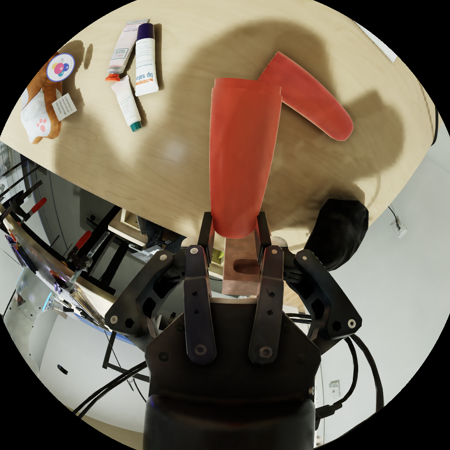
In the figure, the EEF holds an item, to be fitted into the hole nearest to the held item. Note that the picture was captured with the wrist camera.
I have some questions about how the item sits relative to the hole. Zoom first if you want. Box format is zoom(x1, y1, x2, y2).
zoom(70, 70, 330, 330)
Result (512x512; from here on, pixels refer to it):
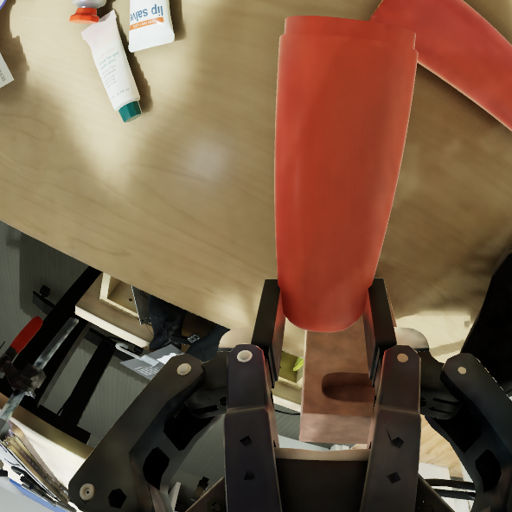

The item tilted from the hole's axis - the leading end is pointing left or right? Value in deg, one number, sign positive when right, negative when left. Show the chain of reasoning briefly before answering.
Leading end at (319, 326)
50 mm back along its center line: (332, 220)
If it were straight, that would be at (333, 222)
The difference has a component of 2.6 px left
At about 2.79 px/mm, that's 2.6 / 2.79 = 0.9 mm
Its tail end leans asin(0.9 / 50) = 1° that way, so its leading end points right
Answer: 1

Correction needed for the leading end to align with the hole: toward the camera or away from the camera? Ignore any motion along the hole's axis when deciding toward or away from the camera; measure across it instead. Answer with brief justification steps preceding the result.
Leading end at (319, 326), hole at (357, 387)
Gap along the axis ≈ 27.9 mm
Pushed straight in, it lands at (313, 366)
Its miss has a component of 10.6 px away from the camera
Scale that way ≈ 1.57 px/mm
Offset = 10.6 / 1.57 = 6.8 mm
Answer: toward

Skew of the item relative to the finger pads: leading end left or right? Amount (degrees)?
left, 6°

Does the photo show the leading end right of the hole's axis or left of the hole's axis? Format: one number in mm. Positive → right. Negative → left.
-23.1

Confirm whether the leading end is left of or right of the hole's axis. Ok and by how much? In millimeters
left, 23.1 mm

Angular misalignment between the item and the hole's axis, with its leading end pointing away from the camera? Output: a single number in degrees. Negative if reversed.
-2

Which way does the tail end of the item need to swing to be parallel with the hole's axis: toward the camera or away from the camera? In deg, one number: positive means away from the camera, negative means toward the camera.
-2

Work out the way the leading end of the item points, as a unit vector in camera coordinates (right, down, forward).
[-0.06, 0.80, 0.60]
